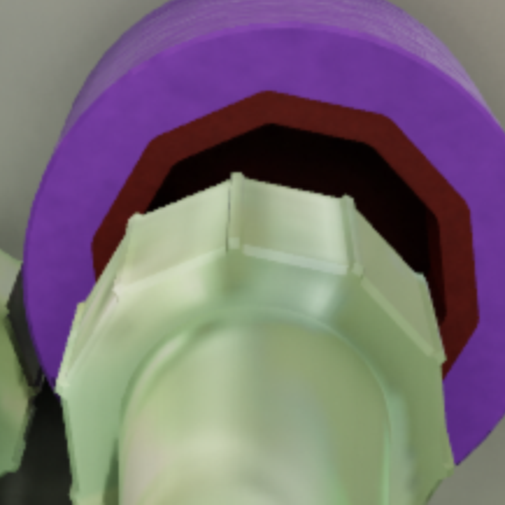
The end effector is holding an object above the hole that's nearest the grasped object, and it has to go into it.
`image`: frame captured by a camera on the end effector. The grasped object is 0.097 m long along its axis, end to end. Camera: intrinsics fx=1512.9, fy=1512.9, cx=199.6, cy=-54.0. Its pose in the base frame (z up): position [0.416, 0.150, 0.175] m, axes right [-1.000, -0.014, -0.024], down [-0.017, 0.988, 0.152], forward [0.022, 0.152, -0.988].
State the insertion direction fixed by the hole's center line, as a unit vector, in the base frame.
[0.00, 0.00, -1.00]

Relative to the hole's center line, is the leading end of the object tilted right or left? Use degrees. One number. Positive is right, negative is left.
1

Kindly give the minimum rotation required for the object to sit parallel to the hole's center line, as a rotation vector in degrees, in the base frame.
[3, -1, 0]

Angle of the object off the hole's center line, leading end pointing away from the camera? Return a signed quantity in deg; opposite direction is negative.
-3

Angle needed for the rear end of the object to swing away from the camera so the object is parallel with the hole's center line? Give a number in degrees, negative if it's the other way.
-3

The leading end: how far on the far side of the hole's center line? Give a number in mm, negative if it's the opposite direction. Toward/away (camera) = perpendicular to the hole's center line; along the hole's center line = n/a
-2

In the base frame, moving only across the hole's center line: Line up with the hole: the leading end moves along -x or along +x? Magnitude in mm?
3 mm -x

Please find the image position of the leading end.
(255, 342)

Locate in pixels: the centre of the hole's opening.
(285, 282)

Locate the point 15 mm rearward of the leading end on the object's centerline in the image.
(255, 429)

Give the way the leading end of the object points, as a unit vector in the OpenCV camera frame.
[0.04, -0.20, 0.98]

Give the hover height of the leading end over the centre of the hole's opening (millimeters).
19

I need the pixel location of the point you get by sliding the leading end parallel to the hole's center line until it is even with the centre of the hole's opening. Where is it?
(253, 267)

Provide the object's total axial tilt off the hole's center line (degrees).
3
